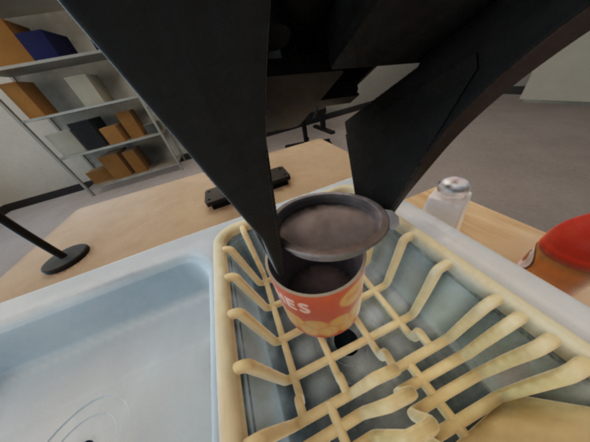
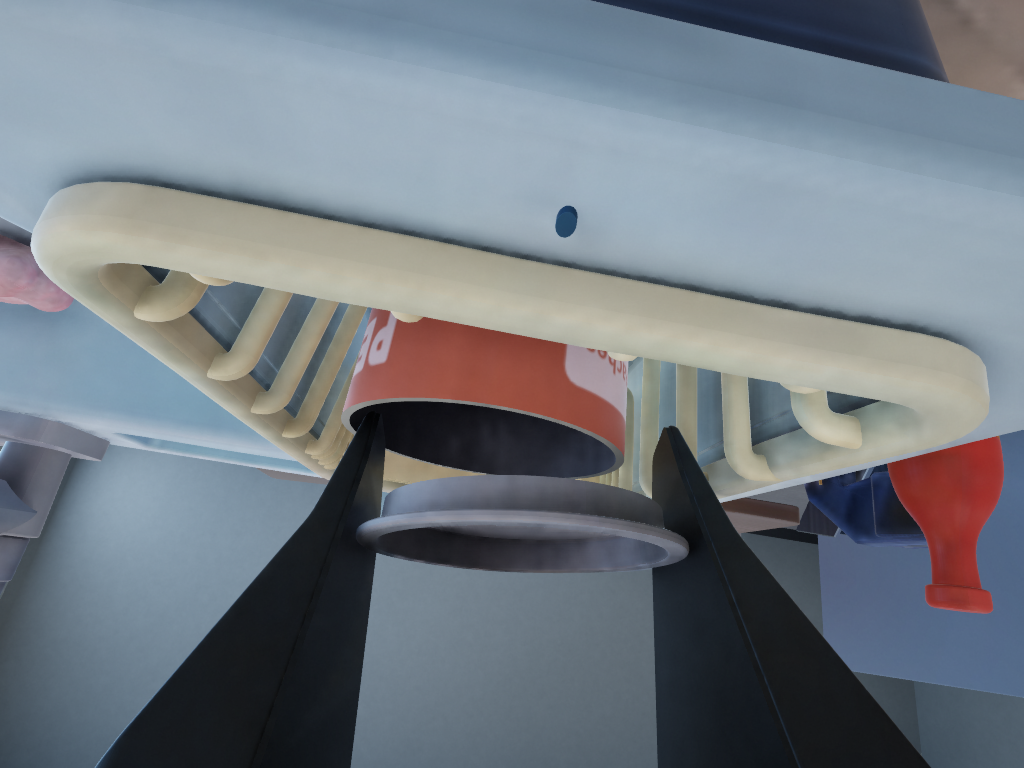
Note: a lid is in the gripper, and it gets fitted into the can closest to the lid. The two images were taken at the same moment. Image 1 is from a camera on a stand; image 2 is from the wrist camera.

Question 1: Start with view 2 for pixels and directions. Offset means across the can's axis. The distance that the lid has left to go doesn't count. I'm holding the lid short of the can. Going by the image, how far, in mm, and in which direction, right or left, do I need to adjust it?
10.6 mm, left

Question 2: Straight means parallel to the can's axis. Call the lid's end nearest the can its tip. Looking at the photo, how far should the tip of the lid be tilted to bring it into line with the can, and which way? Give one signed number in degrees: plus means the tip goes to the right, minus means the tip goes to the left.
5°

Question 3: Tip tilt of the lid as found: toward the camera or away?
As found, the tip is tilted 6° away from the camera.

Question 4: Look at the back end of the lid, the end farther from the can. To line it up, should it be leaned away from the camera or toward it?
Away

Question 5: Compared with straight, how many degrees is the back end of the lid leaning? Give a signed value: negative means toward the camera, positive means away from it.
-6°
